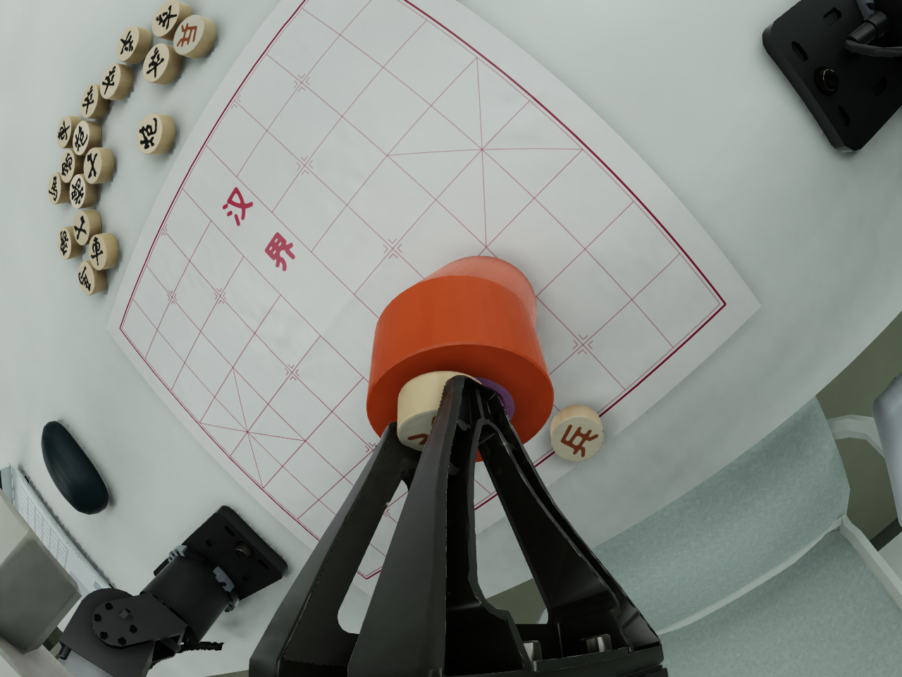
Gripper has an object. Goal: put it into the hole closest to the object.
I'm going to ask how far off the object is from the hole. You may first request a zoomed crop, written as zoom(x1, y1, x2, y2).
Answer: zoom(300, 250, 550, 500)
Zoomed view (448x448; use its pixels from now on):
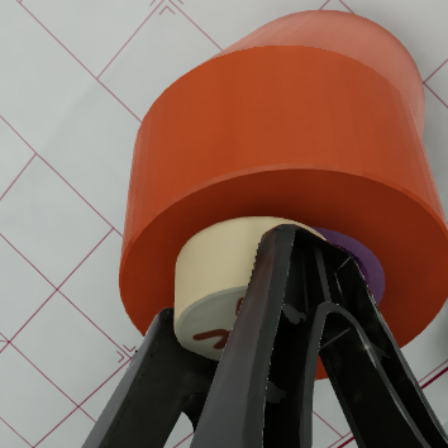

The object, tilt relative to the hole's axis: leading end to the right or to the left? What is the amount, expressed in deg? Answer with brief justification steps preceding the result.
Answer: Leading end at (255, 263)
10 mm back along its center line: (258, 318)
If it were straight, that would be at (258, 314)
The difference has a component of 0.4 px to the left
At about 6.81 px/mm, that's 0.4 / 6.81 = 0.1 mm
Its tail end leans asin(0.1 / 10) = 1° that way, so its leading end points to the right
Answer: right, 1°

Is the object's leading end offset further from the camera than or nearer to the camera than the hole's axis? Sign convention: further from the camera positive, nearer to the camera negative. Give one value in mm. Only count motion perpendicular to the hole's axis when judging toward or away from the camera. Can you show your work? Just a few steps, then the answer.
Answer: Leading end at (255, 263), hole at (289, 293)
Gap along the axis ≈ 3.2 mm
Pushed straight in, it lands at (255, 248)
Its miss has a component of 47.5 px nearer to the camera
Scale that way ≈ 4.0 px/mm
Offset = 47.5 / 4.0 = 11.9 mm
Answer: -11.9

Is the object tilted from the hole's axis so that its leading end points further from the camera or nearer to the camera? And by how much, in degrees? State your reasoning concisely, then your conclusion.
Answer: Leading end at (255, 263)
10 mm back along its center line: (258, 318)
If it were straight, that would be at (258, 314)
The difference has a component of 4.3 px further from the camera
At about 4.15 px/mm, that's 4.3 / 4.15 = 1.0 mm
Its tail end leans asin(1.0 / 10) = 6° that way, so its leading end points nearer to the camera
Answer: nearer, 6°

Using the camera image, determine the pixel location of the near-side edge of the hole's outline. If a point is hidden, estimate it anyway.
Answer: (286, 237)

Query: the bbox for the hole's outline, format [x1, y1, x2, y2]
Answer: [207, 237, 370, 341]

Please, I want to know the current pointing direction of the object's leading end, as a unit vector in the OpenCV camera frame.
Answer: [-0.05, -0.73, 0.68]
